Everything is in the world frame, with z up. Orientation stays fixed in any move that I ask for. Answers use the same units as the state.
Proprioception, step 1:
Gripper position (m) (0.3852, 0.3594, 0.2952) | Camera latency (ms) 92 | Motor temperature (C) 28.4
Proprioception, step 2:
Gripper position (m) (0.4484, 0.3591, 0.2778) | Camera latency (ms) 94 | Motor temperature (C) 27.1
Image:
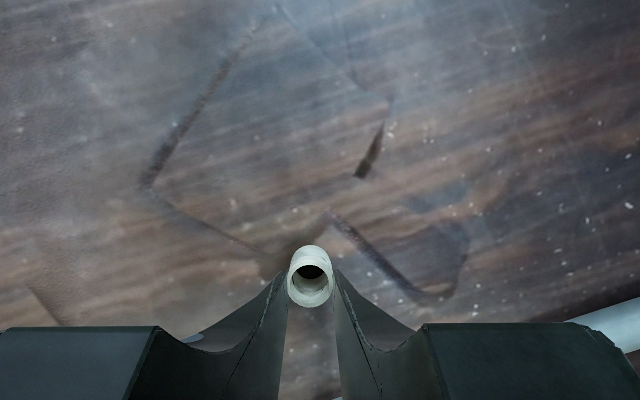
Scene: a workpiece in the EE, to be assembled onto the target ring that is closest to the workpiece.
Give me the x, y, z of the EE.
(0.4484, 0.3591, 0.2778)

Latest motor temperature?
27.1 C

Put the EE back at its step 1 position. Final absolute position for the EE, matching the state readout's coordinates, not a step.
(0.3852, 0.3594, 0.2952)
